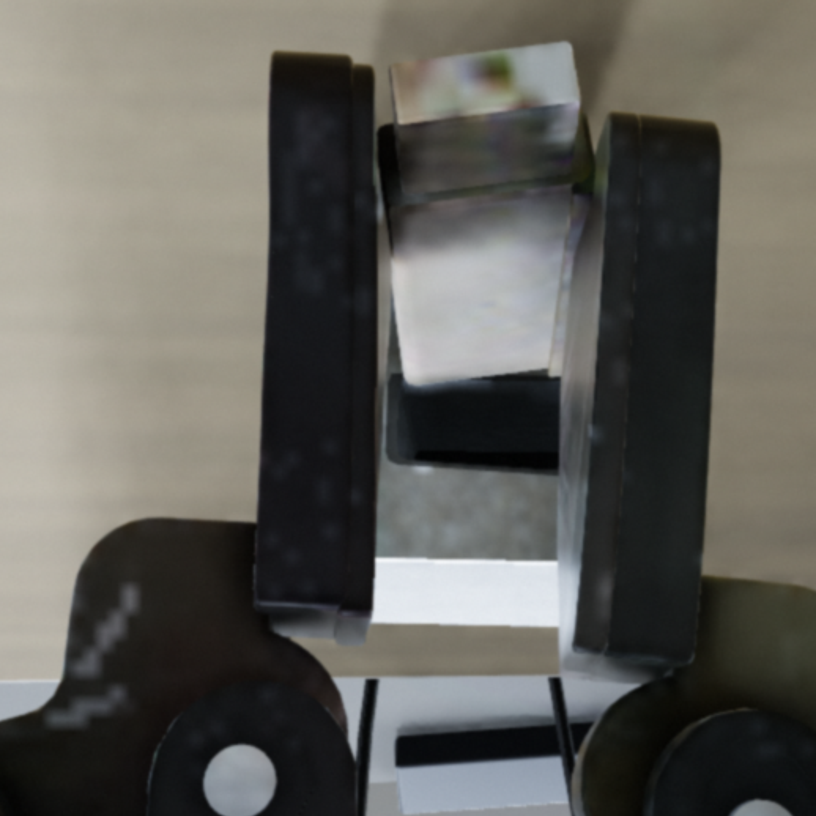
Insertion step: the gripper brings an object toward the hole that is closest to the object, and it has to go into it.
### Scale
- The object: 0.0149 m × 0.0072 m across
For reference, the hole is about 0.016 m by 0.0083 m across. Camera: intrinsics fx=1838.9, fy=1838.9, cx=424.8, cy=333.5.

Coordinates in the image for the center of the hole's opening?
[485, 424]

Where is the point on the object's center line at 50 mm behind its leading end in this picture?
[487, 106]

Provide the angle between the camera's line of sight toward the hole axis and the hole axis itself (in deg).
14°

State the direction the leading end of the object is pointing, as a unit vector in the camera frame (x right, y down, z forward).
[0.02, 0.32, 0.95]

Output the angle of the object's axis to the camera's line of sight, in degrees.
18°

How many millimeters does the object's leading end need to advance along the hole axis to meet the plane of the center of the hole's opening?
Hard to tell from nearly end-on: probably 0 to 7 mm. A side view would settle it.

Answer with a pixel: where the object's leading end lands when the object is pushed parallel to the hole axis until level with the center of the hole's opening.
[483, 359]

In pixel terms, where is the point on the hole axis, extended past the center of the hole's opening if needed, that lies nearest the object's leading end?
[484, 415]

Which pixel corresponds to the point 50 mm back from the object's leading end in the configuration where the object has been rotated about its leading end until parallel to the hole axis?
[469, 130]

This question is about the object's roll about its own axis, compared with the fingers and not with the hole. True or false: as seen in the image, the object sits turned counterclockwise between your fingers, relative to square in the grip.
True

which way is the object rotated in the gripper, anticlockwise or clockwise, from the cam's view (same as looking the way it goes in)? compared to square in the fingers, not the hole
anticlockwise

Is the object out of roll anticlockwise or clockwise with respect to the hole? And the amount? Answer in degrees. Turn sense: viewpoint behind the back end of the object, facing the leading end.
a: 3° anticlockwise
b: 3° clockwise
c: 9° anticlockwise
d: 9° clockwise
c

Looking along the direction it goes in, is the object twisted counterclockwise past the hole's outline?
Yes.

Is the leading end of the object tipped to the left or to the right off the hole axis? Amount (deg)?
left, 1°

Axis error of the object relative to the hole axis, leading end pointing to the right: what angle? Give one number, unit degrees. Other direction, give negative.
-1

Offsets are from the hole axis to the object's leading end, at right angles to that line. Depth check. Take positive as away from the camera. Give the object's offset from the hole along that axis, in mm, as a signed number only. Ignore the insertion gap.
+6

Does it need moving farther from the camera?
No.

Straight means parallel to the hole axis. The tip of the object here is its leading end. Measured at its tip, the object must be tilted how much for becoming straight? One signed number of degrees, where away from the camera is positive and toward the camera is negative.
+2°

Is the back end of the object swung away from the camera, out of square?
Yes
